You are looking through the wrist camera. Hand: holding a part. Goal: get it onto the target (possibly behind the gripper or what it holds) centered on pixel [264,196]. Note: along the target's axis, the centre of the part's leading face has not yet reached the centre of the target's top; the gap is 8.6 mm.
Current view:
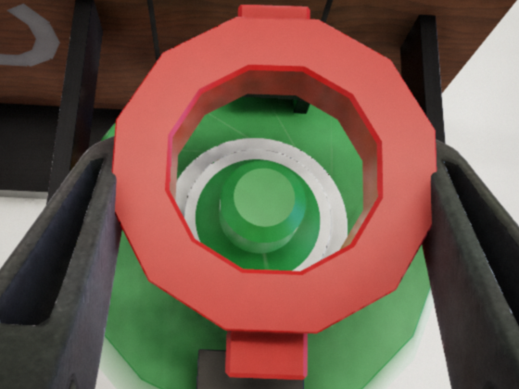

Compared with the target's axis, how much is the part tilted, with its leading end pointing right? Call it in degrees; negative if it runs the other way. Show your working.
Leading end at (269, 183)
10 mm back along its center line: (272, 171)
If it were straight, that would be at (274, 166)
The difference has a component of 0.3 px left
At about 5.07 px/mm, that's 0.3 / 5.07 = 0.1 mm
Its upper end leans asin(0.1 / 10) = 1° that way, so its leading end points right
Answer: 1

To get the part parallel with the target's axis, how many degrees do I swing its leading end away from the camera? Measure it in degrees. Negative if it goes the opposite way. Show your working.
If it were straight, the part would be seen about 20° from end-on
It's seen about 14° from end-on
Its upper end leans 20 - 14 = 6° closer to the camera, so its leading end points farther from the camera
Answer: -6

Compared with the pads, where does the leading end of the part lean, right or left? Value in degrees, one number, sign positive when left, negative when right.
1
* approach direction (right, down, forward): [-0.03, 0.30, 0.95]
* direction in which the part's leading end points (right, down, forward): [0.00, 0.21, 0.98]
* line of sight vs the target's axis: 19°
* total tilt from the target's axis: 6°
